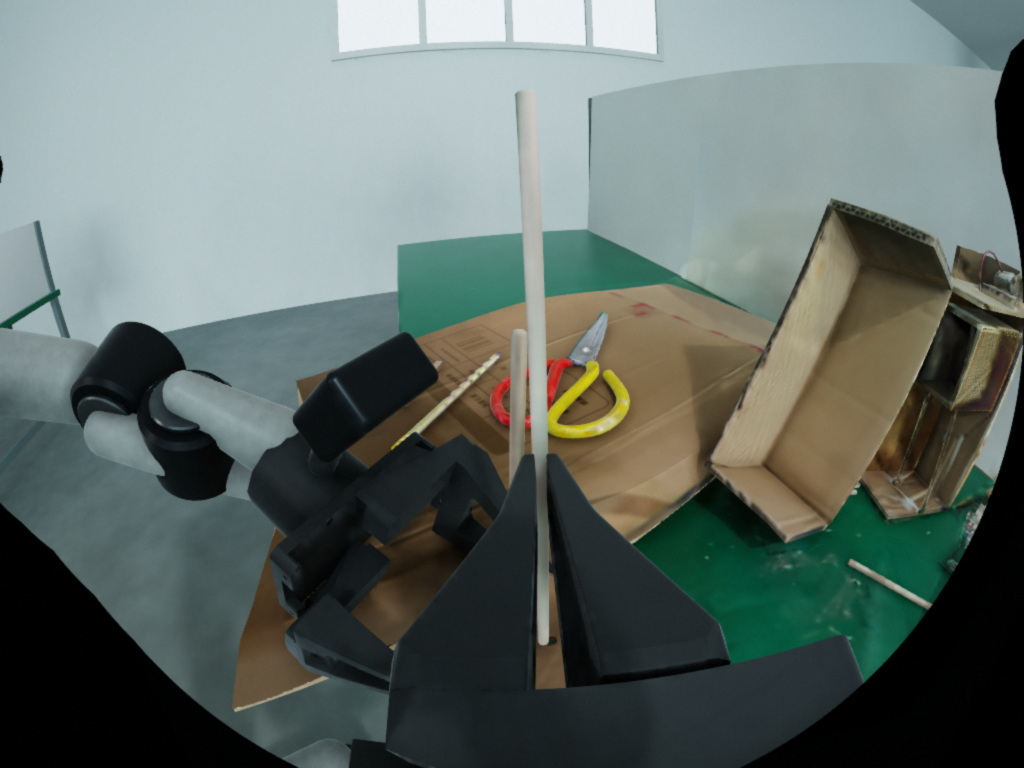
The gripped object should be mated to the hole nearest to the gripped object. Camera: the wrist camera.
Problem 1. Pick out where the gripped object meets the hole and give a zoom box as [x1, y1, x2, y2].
[500, 580, 600, 680]
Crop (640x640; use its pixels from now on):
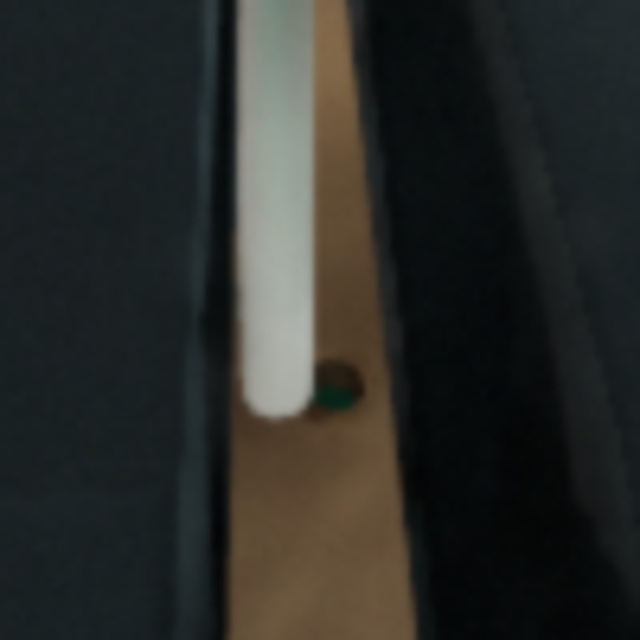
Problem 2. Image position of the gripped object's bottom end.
(277, 393)
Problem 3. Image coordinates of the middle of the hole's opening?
(331, 386)
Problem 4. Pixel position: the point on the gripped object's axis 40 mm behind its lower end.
(273, 57)
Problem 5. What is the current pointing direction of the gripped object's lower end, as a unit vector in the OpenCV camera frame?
[0.05, 0.88, 0.48]
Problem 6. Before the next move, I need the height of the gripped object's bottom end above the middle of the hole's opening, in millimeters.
3 mm
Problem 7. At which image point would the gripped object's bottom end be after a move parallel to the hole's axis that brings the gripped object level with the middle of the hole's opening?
(277, 411)
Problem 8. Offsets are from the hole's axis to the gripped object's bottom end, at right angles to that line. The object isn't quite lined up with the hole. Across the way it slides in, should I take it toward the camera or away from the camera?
away
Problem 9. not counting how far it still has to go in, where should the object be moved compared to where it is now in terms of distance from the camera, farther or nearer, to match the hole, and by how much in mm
farther, 2 mm
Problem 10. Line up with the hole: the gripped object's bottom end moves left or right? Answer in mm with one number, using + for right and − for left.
4
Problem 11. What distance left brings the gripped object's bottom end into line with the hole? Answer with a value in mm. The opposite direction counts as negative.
-4
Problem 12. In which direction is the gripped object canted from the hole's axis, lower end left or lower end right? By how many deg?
right, 1 degree
